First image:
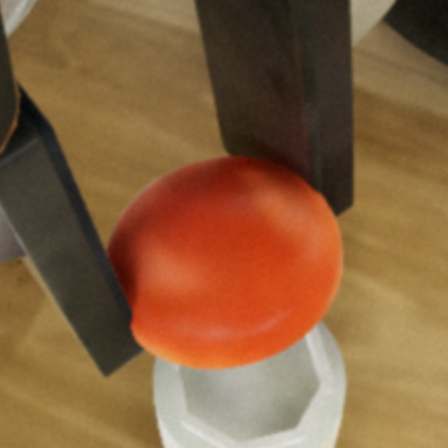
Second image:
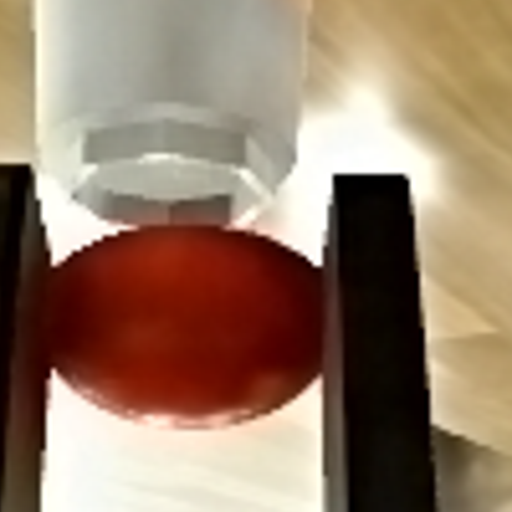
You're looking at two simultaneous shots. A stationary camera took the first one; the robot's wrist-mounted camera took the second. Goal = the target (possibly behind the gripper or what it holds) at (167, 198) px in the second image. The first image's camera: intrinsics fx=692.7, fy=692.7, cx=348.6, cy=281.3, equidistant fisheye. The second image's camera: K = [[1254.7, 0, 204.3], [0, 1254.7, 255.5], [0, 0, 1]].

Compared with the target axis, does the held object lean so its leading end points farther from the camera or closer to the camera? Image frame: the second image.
Farther
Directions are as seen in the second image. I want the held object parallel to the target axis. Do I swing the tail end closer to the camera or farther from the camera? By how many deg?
Farther, 14 degrees
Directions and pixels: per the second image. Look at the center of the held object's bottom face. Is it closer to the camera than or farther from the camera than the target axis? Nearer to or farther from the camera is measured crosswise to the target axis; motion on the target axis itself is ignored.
Closer
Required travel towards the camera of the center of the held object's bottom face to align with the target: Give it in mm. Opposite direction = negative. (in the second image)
-9
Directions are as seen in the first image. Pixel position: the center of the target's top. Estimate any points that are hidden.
(249, 369)
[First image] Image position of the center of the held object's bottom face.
(224, 266)
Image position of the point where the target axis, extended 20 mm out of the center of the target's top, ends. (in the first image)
(250, 318)
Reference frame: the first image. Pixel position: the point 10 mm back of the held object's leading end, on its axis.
(210, 213)
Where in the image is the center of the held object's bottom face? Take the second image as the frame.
(188, 306)
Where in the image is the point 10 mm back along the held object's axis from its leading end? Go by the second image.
(186, 396)
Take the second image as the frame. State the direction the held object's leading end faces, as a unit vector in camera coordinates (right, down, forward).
[0.01, -0.83, 0.56]
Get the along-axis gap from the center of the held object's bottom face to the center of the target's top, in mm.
15 mm
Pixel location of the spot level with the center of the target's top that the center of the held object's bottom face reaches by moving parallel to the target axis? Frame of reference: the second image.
(191, 166)
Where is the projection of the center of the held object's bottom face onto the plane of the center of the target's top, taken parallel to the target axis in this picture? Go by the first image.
(227, 311)
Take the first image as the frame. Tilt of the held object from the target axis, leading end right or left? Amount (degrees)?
Right, 8 degrees
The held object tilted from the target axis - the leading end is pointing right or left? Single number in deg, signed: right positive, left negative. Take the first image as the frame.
8
